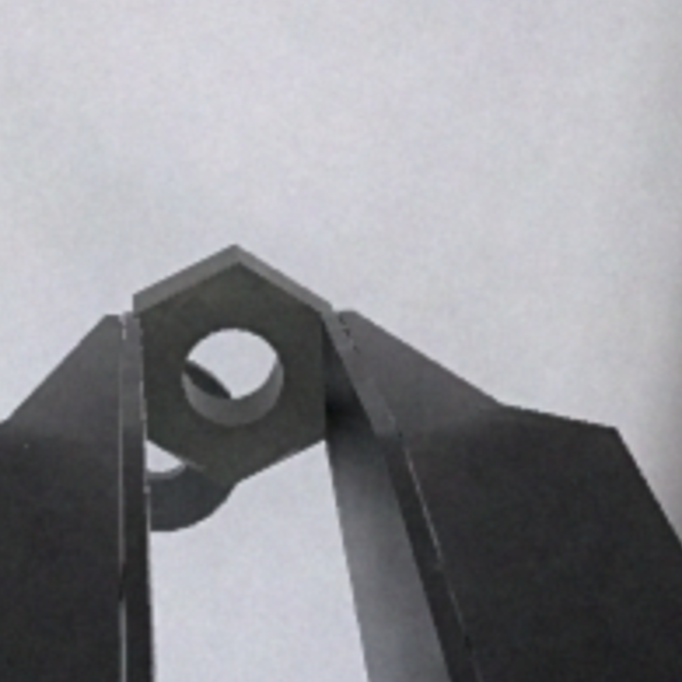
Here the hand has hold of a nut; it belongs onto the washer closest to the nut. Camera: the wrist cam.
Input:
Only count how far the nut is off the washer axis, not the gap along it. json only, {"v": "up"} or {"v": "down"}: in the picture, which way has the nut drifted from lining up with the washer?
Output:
{"v": "up"}

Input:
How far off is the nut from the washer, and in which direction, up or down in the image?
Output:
8.0 mm up

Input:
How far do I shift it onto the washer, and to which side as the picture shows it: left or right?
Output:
5.0 mm to the left

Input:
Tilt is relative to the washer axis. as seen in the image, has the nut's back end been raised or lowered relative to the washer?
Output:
it's been lowered.

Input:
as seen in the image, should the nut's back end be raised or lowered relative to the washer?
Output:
it should be raised.

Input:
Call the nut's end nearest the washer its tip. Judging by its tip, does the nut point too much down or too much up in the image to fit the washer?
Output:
up
